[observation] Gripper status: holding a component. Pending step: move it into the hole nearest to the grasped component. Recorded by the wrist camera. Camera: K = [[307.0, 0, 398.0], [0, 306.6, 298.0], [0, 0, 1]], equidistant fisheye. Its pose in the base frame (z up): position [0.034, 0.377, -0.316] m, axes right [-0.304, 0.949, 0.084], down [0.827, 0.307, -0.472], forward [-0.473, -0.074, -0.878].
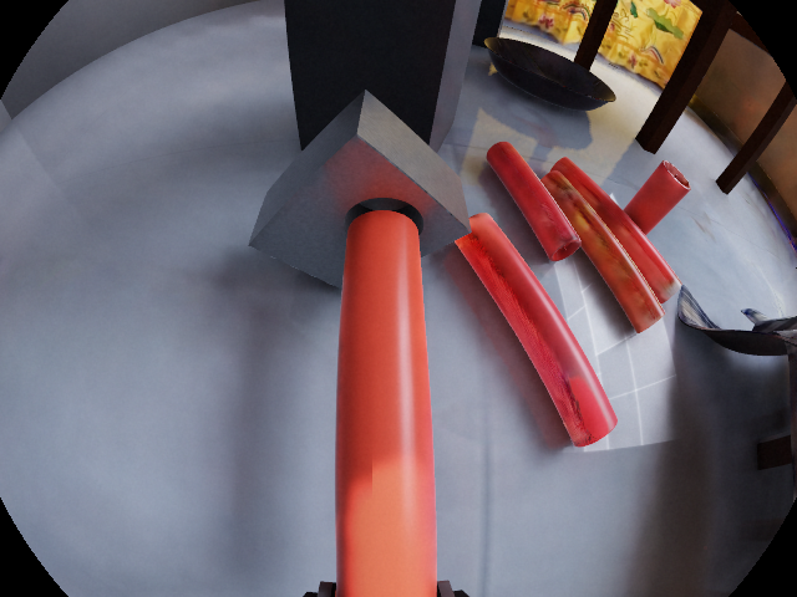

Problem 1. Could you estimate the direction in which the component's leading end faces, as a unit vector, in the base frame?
[-0.95, -0.31, -0.02]
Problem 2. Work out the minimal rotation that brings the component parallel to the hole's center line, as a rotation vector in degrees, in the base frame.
[0, 1, 0]
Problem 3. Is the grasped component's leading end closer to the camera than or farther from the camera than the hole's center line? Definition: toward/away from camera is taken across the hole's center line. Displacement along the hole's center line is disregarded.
farther
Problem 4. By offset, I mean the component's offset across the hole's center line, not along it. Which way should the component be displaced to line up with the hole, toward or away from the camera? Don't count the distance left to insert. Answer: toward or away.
toward
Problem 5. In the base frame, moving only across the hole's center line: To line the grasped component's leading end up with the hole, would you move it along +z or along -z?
+z
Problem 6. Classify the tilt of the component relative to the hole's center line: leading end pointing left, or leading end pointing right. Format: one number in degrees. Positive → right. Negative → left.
0
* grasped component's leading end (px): [382, 234]
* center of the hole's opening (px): [383, 226]
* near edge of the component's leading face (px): [383, 208]
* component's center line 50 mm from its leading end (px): [381, 318]
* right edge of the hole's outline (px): [423, 227]
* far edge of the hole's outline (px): [382, 250]
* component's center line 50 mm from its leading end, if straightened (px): [381, 318]
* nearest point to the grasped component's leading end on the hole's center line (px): [383, 230]
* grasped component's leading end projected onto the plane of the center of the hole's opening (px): [383, 229]
